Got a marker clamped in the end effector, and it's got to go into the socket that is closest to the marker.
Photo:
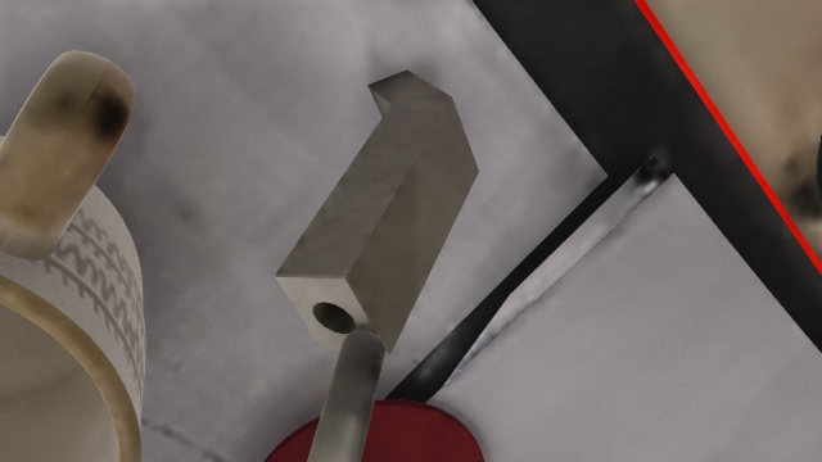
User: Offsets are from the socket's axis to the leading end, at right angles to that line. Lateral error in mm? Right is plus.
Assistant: 8.2 mm
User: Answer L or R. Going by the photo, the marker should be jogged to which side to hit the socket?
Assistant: L
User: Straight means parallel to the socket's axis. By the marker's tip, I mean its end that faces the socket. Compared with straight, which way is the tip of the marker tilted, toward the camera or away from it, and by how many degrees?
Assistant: Away from the camera, 15°
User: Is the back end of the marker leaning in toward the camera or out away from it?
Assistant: toward
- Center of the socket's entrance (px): (334, 318)
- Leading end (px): (364, 345)
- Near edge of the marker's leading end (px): (371, 331)
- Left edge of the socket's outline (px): (312, 306)
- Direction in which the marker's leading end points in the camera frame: [0.13, -0.57, 0.81]
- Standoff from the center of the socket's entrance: 2.5 mm
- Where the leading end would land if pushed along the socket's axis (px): (369, 335)
